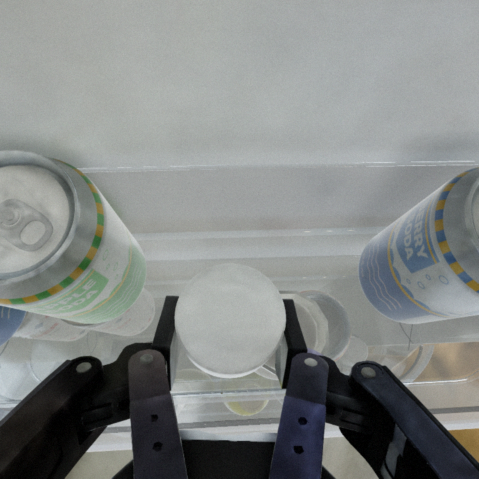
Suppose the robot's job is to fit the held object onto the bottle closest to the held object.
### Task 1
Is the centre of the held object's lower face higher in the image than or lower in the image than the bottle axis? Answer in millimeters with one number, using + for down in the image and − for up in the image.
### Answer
-2.9
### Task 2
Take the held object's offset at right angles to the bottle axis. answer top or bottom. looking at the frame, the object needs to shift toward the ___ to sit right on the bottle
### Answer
bottom
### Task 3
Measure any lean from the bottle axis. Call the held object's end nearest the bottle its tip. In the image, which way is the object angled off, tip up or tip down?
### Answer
Tip down
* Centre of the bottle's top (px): (287, 332)
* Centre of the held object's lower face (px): (229, 324)
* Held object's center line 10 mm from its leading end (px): (230, 319)
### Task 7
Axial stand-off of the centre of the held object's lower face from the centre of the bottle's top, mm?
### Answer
Can't tell exactly when looking along the axis: roughly 3 to 22 mm. A side view would settle it.
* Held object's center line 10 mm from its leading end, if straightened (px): (230, 322)
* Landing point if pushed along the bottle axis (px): (229, 325)
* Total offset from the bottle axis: 26.3 mm
